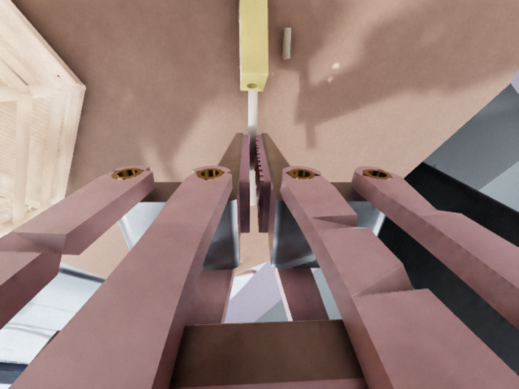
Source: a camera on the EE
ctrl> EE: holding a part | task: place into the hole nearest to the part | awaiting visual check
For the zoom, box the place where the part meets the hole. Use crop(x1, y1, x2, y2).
crop(200, 50, 310, 160)
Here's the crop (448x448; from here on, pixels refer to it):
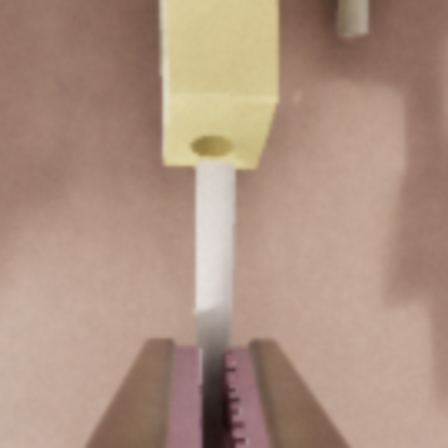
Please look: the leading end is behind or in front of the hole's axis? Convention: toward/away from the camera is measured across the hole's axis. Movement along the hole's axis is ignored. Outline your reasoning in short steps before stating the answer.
Leading end at [215, 165], hole at [212, 146]
Gap along the axis ≈ 3.6 mm
Pushed straight in, it lands at [215, 135]
Its miss has a component of 11.0 px toward the viewer
Scale that way ≈ 3.88 px/mm
Offset = 11.0 / 3.88 = 2.8 mm
Final answer: in front
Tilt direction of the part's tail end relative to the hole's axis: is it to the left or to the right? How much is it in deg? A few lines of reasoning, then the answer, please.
Leading end at [215, 165]
30 mm back along its center line: [212, 409]
If it were straight, that would be at [218, 406]
The difference has a component of 6.7 px to the left
At about 7.59 px/mm, that's 6.7 / 7.59 = 0.9 mm
Its tail end leans asin(0.9 / 30) = 2° that way, so its leading end points to the right
Final answer: 2° left
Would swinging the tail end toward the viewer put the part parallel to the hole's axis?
yes
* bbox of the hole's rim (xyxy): [190, 135, 235, 157]
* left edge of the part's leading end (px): [196, 164]
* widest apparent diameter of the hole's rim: 45 px
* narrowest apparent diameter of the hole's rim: 22 px
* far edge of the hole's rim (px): [212, 157]
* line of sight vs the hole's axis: 65°
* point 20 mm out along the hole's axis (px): [214, 305]
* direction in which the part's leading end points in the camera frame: [0.02, -0.96, -0.29]
